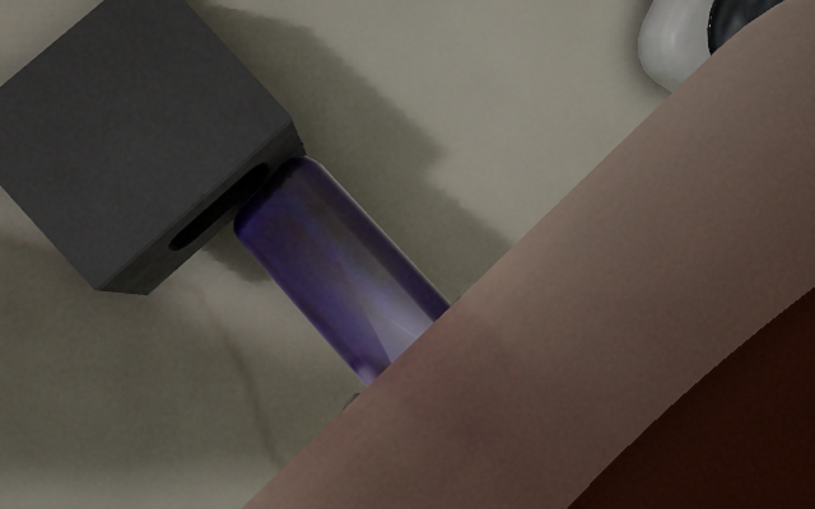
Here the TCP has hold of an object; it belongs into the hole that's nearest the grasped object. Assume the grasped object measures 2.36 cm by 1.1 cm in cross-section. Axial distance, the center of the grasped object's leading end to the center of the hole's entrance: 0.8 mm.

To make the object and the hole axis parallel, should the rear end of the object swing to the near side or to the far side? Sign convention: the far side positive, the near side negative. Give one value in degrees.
11
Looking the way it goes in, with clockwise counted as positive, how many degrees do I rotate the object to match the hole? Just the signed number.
+14
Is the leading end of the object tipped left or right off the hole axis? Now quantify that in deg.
Right, 1 deg
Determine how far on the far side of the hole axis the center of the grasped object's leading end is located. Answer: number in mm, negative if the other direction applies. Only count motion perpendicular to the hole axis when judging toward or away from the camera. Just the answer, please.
10
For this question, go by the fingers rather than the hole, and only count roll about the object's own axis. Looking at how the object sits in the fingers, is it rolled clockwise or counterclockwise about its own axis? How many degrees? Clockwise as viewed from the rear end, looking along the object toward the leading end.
Counterclockwise, 1 deg
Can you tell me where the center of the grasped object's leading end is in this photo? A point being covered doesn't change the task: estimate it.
[266, 186]
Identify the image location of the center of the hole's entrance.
[220, 207]
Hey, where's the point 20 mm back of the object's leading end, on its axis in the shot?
[326, 253]
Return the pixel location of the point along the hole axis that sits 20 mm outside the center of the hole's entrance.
[287, 280]
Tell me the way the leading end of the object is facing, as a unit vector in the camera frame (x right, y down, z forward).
[-0.66, -0.71, 0.22]
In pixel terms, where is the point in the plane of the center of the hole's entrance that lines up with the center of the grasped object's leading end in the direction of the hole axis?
[263, 184]
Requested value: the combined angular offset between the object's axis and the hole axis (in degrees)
11 deg
